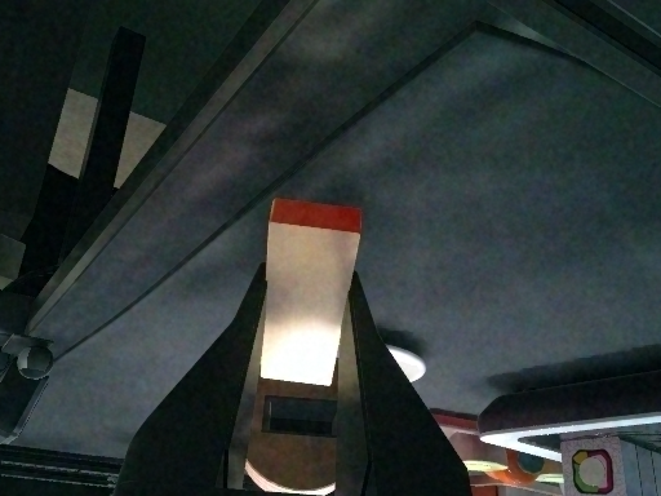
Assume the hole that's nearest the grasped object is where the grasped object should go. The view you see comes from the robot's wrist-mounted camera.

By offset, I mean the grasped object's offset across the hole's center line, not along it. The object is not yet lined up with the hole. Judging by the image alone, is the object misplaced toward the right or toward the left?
Toward the left
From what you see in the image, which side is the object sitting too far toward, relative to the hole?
The left
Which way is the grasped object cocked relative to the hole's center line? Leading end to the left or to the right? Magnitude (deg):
1 degree left
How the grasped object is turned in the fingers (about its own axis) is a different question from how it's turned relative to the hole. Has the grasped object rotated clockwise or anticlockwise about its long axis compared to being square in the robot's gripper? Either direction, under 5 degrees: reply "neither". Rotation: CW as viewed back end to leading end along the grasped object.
neither
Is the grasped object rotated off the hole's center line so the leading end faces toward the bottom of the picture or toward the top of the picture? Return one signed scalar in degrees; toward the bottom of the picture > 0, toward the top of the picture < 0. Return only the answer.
18
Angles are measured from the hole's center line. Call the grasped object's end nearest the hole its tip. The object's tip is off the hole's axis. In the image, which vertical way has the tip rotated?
Down
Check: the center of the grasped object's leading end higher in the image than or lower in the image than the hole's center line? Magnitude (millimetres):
10.5 mm higher
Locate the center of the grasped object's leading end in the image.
[297, 370]
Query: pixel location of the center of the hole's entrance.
[304, 416]
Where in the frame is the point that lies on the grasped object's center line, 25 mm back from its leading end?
[302, 327]
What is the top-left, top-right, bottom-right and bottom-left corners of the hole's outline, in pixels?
[270, 398], [340, 403], [339, 435], [267, 429]
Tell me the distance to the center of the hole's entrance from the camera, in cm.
26.4 cm
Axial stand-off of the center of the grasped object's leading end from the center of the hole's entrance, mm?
Hard to tell when looking along the axis: about 16 to 43 mm. A side view would settle it.
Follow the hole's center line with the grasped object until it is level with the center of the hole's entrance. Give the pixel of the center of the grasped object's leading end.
[294, 388]
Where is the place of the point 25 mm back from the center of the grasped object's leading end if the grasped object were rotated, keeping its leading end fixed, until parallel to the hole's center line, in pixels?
[300, 349]
